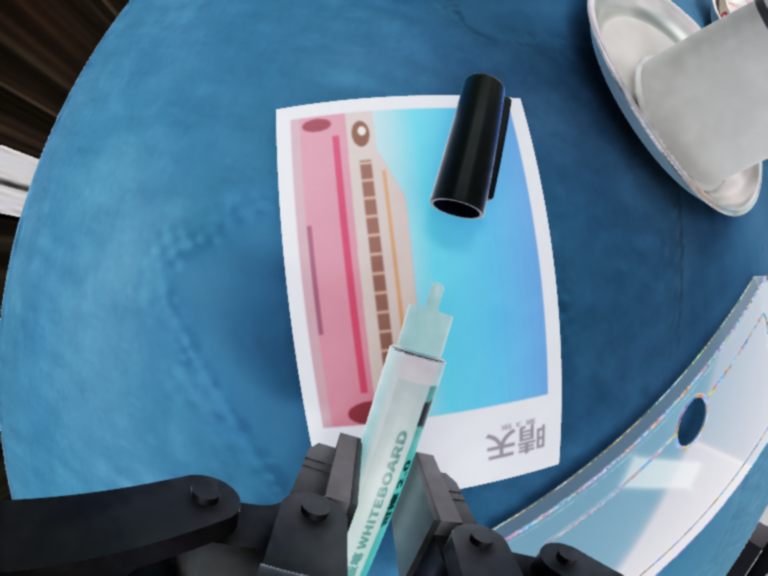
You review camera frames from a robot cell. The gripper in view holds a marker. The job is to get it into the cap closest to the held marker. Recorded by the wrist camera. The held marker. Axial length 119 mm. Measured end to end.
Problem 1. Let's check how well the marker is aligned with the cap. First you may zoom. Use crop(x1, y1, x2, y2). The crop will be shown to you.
crop(320, 130, 640, 450)
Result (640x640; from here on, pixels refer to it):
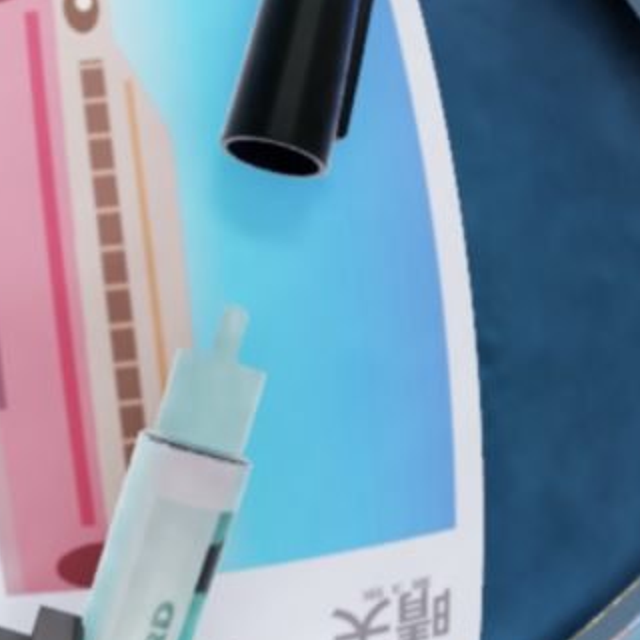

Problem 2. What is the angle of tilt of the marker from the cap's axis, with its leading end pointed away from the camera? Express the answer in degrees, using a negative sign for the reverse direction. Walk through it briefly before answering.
Leading end at (238, 305)
30 mm back along its center line: (175, 515)
If it were straight, that would be at (178, 514)
The difference has a component of 2.0 px closer to the camera
At about 1.71 px/mm, that's 2.0 / 1.71 = 1.2 mm
Its rear end leans asin(1.2 / 30) = 2° that way, so its leading end points farther from the camera
Final answer: 2

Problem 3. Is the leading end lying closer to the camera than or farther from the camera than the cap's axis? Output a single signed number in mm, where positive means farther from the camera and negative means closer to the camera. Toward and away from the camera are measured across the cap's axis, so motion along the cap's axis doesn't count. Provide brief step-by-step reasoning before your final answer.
Leading end at (238, 305), cap at (273, 158)
Gap along the axis ≈ 22.1 mm
Pushed straight in, it lands at (277, 155)
Its miss has a component of 4.0 px closer to the camera
Scale that way ≈ 2.06 px/mm
Offset = 4.0 / 2.06 = 1.9 mm
Final answer: -1.9
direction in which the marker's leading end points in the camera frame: [0.29, -0.96, 0.06]
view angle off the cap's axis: 73°
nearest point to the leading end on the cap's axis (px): (235, 305)
